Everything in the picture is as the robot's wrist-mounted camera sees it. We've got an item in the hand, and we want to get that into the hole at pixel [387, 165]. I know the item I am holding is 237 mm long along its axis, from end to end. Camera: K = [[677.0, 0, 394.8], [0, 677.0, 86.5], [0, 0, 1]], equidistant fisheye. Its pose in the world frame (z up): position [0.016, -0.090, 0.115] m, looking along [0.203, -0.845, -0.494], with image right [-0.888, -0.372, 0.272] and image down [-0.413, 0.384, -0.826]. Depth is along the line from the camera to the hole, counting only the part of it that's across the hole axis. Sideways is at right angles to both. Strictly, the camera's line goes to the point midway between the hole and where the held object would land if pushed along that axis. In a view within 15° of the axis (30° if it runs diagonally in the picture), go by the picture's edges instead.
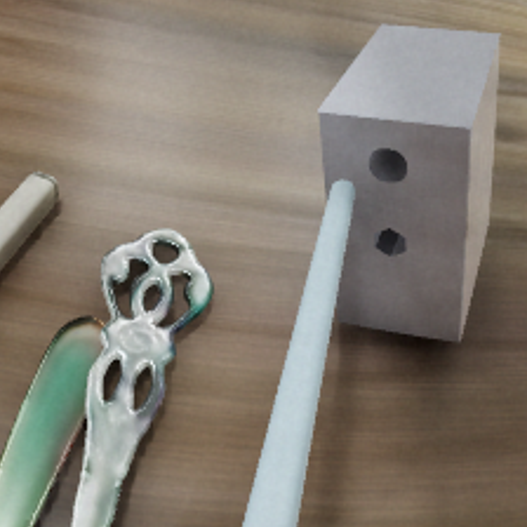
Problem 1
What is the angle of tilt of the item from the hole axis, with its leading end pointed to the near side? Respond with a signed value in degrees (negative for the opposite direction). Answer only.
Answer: -6
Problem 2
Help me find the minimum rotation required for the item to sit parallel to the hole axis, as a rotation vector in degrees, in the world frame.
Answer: [-5, -1, -10]
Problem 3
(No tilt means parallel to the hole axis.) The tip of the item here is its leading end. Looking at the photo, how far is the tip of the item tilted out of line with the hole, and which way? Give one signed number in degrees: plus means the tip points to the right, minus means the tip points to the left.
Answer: -9°
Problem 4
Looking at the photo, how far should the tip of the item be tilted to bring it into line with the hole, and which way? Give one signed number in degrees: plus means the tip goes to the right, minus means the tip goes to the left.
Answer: 9°
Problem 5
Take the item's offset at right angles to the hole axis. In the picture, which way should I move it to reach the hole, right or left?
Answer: right
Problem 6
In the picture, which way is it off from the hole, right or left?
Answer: left
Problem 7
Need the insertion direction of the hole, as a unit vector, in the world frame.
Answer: [0.13, -0.99, 0.00]
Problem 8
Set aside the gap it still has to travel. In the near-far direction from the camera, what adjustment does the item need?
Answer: Move it nearer the camera.
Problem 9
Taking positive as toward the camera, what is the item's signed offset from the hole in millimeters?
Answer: -5.2 mm
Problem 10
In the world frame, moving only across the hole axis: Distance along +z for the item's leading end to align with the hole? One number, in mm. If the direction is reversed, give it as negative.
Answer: +4.5
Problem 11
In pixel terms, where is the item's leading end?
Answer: (344, 187)
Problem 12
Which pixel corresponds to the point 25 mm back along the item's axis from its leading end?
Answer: (323, 281)
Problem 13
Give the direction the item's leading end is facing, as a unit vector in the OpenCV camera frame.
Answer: [0.06, -0.42, 0.91]
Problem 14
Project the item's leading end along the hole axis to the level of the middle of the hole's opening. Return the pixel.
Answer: (352, 173)
